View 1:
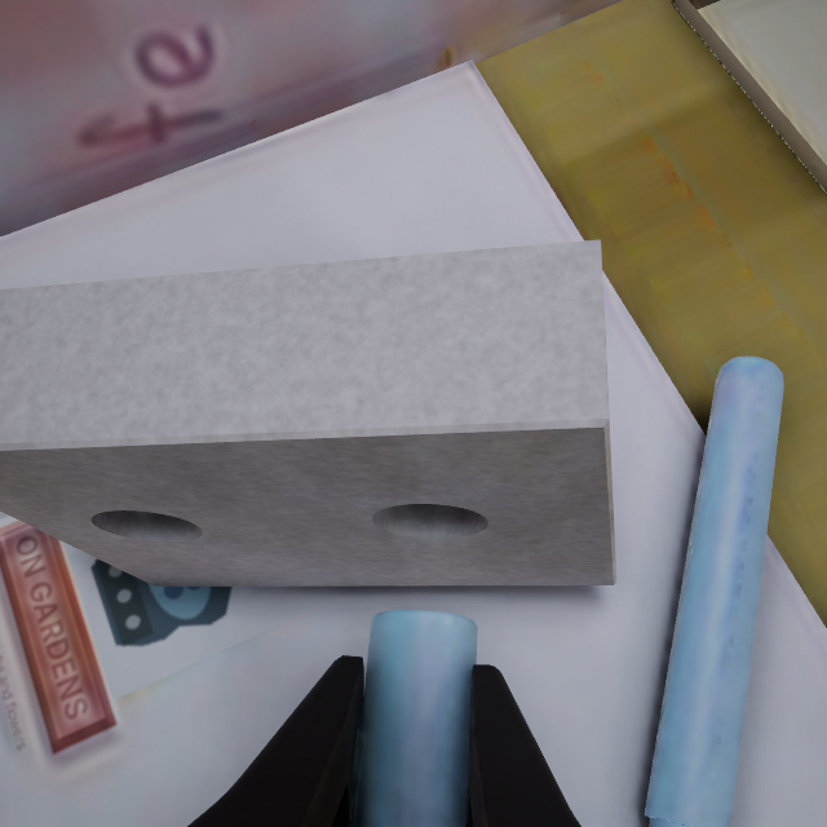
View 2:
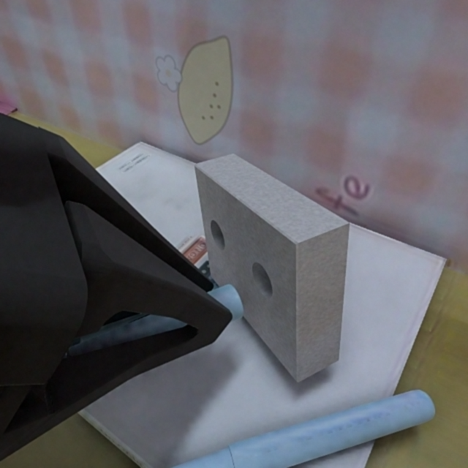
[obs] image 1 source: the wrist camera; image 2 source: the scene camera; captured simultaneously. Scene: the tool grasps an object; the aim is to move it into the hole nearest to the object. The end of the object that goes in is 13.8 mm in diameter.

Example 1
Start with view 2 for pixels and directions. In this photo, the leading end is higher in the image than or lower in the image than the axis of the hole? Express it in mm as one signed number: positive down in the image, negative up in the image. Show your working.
Leading end at (235,300), hole at (262,280)
Gap along the axis ≈ 11.3 mm
Pushed straight in, it lands at (260,289)
Its miss has a component of 8.3 px down in the image
Scale that way ≈ 2.59 px/mm
Offset = 8.3 / 2.59 = 3.2 mm
Answer: 3.2

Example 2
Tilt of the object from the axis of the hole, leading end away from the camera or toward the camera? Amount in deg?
Toward, 1°

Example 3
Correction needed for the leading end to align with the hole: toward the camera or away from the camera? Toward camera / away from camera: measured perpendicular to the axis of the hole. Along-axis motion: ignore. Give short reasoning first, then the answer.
View 2: leading end at (235,300), hole at (262,280)
View 1: leading end at (424,620), hole at (430,522)
Let g be the gap along the axis, d the offset away from view 2's camera, and s the offset downward in view 2
s ≈ 3.2 mm
In view 2 it looks 12.4 mm out along the axis: 0.93 g + 0.38 d = 12.4
In view 1 it looks -0.2 mm across the axis (right is positive): -0.57 d + 0.82 s = -0.2
Solving: g = 11.3 mm, d = 5.0 mm
Answer: Toward
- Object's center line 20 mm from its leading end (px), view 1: (414,788)
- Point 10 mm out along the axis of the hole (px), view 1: (426,600)
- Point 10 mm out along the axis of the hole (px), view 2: (239,289)
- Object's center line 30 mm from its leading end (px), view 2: (161,331)
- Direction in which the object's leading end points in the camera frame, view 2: [0.89, -0.31, 0.34]
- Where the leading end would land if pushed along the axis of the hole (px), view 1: (427,534)
